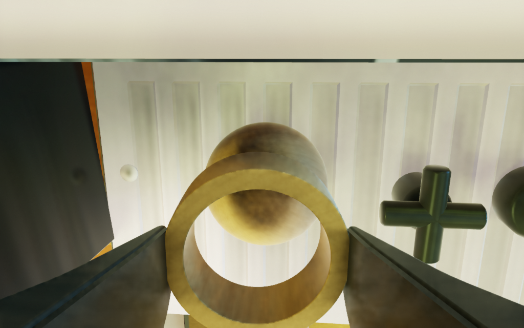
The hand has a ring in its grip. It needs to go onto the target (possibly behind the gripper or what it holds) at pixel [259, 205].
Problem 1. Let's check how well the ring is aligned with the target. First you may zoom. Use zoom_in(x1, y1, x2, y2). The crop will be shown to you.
zoom_in(110, 58, 380, 328)
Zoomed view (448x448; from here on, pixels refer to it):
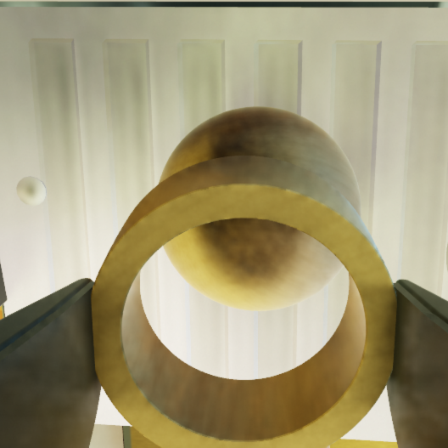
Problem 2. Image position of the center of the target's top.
(248, 245)
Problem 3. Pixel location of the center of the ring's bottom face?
(244, 286)
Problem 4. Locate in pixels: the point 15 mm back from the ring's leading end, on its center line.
(243, 333)
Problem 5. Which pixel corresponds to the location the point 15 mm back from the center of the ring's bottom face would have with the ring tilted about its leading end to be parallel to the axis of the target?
(233, 335)
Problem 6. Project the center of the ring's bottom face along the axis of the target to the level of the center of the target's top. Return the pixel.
(252, 250)
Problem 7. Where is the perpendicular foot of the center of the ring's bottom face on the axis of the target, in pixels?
(239, 279)
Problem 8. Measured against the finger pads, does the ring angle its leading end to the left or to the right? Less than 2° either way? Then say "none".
none
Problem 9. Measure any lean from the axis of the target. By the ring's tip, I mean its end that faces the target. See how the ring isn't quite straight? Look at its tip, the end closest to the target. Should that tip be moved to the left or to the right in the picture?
Right
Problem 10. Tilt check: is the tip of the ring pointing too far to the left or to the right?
left
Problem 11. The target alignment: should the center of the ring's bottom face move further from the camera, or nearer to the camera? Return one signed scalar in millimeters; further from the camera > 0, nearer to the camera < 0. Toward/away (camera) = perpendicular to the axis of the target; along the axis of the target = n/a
-0.9
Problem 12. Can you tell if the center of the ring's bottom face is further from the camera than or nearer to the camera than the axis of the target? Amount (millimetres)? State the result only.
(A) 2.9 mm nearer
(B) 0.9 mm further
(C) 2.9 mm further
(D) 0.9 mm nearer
B
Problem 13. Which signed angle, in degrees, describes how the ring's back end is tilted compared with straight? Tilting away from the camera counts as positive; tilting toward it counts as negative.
-2°
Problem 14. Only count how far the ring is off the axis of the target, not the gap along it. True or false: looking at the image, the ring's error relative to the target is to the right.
True
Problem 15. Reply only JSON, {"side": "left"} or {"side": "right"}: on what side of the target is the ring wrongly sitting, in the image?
{"side": "right"}
